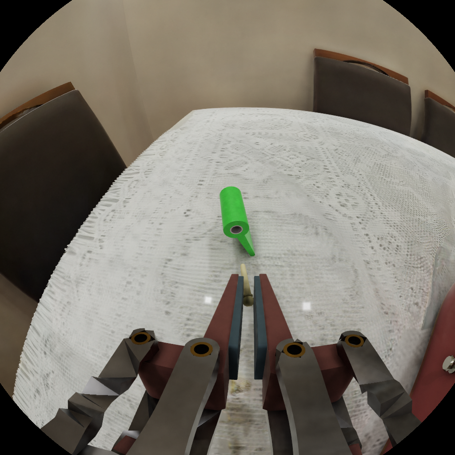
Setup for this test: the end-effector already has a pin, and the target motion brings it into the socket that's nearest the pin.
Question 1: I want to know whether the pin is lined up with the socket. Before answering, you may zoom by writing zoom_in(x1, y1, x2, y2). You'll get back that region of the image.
zoom_in(200, 210, 320, 330)
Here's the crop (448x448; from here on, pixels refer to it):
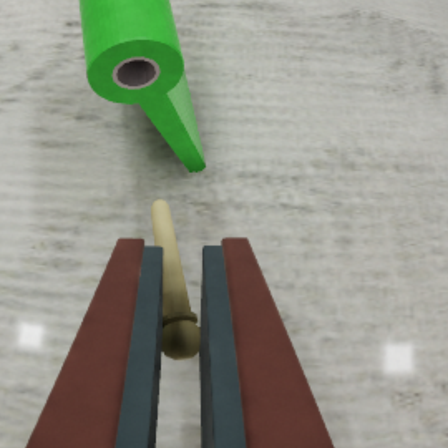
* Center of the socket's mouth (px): (136, 73)
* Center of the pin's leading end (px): (159, 203)
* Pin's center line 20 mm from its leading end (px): (175, 302)
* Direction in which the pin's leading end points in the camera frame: [-0.10, -0.74, 0.67]
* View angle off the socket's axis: 49 degrees
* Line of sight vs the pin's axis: 60 degrees
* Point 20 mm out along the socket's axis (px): (149, 153)
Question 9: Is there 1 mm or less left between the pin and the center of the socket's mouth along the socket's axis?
No
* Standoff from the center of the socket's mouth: 0.0299 m
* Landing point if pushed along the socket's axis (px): (138, 79)
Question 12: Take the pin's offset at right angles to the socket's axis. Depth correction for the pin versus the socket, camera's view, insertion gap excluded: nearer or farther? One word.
nearer
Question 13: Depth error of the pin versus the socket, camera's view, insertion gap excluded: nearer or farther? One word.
farther
